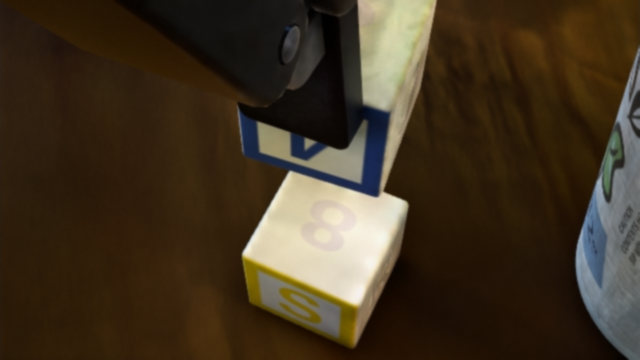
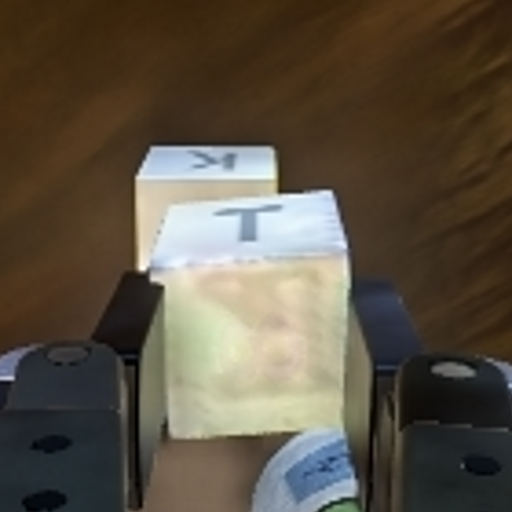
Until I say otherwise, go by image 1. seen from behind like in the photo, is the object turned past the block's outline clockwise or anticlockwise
anticlockwise
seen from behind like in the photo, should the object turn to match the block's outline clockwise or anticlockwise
clockwise
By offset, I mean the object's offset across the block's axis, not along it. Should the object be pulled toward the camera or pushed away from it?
pulled
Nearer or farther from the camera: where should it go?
nearer
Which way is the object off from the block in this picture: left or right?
right
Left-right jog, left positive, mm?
0.8 mm
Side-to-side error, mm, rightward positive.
0.8 mm
